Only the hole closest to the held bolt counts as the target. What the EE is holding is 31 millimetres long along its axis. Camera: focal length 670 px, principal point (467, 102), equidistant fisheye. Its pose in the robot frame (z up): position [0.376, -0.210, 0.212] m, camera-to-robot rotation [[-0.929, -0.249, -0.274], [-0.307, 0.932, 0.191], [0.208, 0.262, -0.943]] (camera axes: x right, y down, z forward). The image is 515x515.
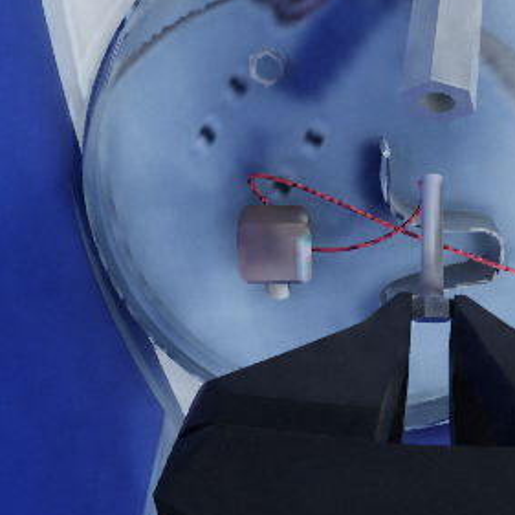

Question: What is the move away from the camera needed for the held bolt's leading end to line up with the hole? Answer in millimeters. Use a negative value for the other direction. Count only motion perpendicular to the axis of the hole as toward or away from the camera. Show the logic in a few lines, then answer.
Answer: Leading end at (432, 177), hole at (438, 102)
Gap along the axis ≈ 19.3 mm
Pushed straight in, it lands at (439, 103)
Its miss has a component of 0.4 px farther from the camera
Scale that way ≈ 2.36 px/mm
Offset = 0.4 / 2.36 = 0.2 mm
Final answer: -0.2

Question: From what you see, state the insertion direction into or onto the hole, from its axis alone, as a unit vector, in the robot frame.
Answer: [0.00, -0.69, -0.72]

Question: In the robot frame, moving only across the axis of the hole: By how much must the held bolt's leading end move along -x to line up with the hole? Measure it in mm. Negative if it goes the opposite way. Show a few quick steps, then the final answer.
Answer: Move right ≈ -0.4 mm, along [-0.96, -0.20, 0.19]
Move farther from the camera ≈ -0.2 mm, along [-0.28, 0.69, -0.66]
x: -0.4 × -0.96 + -0.2 × -0.28 = 0.4 mm
Final answer: -0.4

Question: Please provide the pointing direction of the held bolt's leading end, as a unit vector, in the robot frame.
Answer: [0.12, -0.75, -0.65]

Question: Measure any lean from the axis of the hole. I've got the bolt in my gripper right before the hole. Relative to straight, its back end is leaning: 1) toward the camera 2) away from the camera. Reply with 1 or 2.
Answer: 2

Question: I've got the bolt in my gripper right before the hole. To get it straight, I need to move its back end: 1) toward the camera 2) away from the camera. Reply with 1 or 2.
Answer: 1

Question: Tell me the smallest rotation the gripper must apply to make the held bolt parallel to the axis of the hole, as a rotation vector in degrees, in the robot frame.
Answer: [5, 5, -5]

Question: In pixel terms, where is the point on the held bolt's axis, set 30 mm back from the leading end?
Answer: (432, 315)
